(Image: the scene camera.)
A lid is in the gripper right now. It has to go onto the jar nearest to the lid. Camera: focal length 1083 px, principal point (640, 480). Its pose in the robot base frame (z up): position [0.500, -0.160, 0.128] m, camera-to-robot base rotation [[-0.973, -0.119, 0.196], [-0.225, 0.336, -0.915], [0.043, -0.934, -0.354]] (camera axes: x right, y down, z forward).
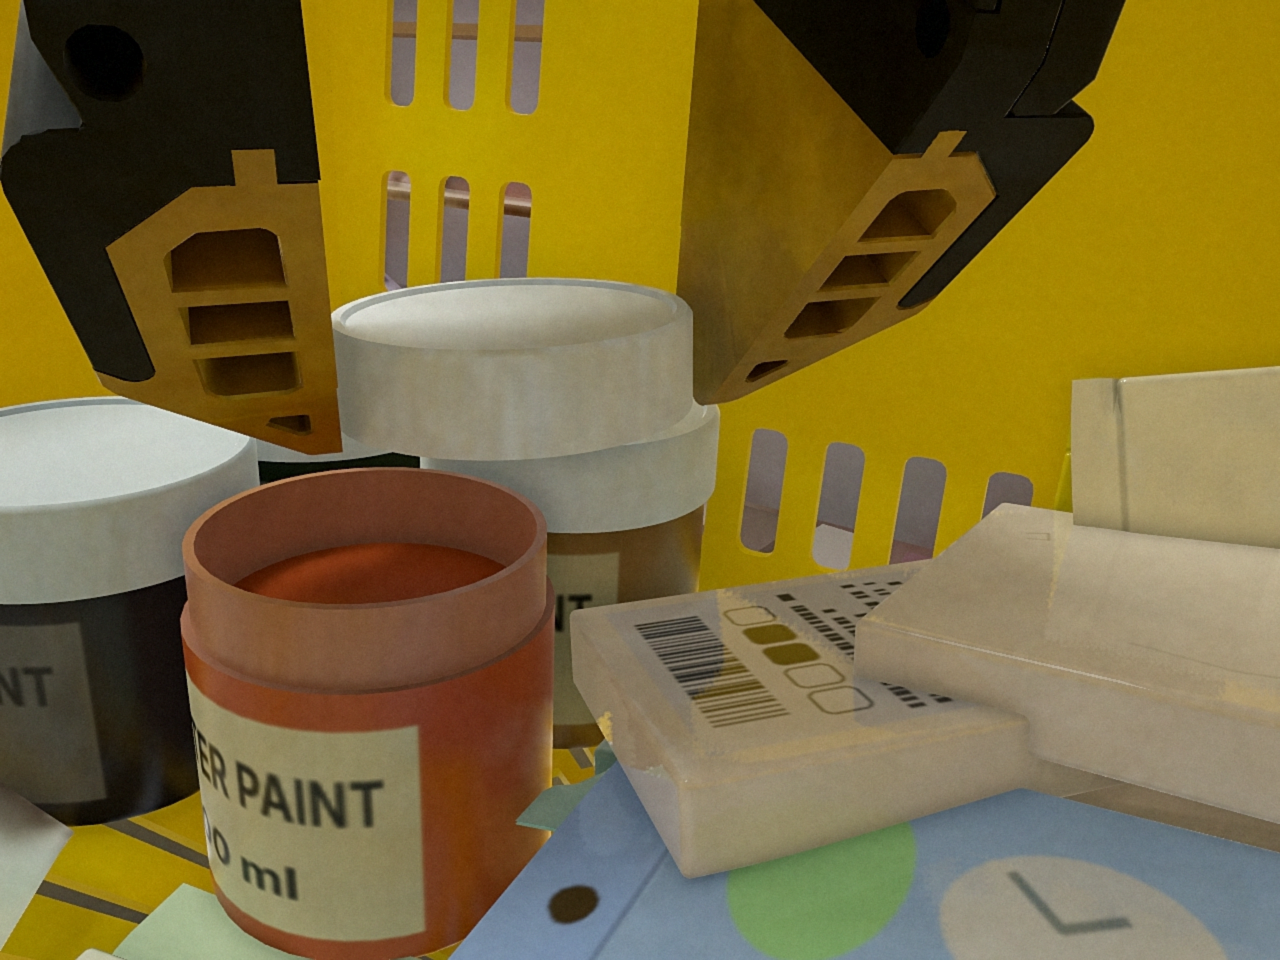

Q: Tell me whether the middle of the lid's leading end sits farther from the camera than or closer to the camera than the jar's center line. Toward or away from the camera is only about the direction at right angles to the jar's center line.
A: farther
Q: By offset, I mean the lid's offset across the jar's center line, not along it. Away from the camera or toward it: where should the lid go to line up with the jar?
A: Toward it
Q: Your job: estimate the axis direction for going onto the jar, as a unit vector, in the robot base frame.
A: [0.00, 0.00, -1.00]
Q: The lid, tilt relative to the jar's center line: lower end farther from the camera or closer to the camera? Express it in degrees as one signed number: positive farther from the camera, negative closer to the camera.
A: -1
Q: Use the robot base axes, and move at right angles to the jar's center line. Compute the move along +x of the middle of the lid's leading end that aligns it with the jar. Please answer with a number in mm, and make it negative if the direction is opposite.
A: 11.9
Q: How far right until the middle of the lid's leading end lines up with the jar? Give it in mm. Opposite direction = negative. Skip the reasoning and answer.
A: -21.2
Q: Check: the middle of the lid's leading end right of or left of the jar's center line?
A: right
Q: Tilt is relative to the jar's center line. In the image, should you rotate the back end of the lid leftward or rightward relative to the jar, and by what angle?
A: Rightward, 3°
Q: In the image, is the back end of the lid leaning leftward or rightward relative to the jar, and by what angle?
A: Leftward, 3°
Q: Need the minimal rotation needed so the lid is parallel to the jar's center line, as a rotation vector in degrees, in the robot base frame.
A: [0, -3, 0]
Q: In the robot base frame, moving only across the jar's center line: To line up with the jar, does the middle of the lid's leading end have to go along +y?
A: yes
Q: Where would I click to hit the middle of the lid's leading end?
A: (516, 404)
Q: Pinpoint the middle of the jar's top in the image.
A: (371, 527)
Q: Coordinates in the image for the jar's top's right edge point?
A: (547, 522)
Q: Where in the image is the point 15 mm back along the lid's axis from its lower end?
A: (511, 308)
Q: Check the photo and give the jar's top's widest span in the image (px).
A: 364 px
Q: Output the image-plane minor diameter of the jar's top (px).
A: 140 px
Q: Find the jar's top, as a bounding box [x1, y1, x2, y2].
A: [182, 467, 546, 609]
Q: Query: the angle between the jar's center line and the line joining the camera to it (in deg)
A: 67°
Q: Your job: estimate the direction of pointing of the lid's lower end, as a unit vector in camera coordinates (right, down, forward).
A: [0.01, 0.94, 0.35]
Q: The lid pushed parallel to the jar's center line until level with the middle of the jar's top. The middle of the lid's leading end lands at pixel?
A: (516, 474)
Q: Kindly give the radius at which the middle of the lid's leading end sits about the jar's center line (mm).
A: 29.0 mm
